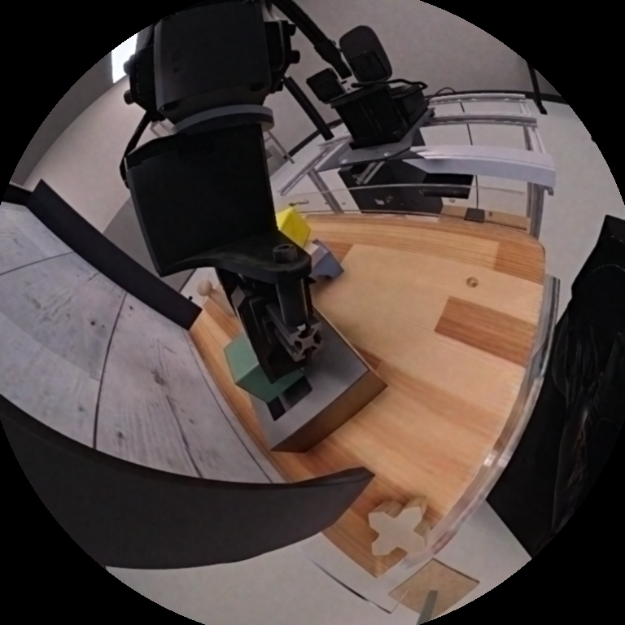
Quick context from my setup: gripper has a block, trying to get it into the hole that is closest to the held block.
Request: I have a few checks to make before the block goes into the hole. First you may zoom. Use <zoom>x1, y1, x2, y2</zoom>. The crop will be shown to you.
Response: <zoom>170, 280, 350, 460</zoom>
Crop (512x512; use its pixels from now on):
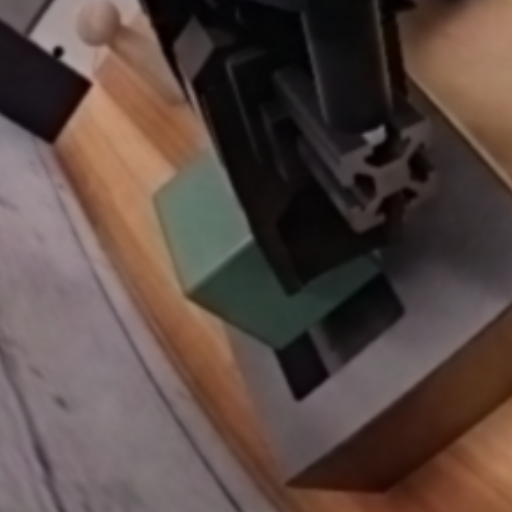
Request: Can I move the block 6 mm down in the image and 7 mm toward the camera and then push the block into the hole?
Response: No. Tilt the block's rear end 8° down in the image and 4° away from the camera, pivoting on its leading end. Twist it 3° clockwise, as seen from its rear end. Then make that move, and slide it straight in.
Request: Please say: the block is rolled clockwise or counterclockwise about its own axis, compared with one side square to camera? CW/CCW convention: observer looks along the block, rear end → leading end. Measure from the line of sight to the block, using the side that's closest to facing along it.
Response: Clockwise
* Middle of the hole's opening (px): (320,303)
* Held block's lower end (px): (305,264)
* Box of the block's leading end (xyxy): [234, 181, 389, 355]
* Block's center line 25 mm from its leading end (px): (234,207)
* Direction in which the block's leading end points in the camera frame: [0.43, 0.60, 0.68]
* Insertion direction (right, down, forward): [0.53, 0.50, 0.68]
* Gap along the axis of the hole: 2 mm
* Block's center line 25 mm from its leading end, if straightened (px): (220,220)
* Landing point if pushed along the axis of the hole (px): (312,267)
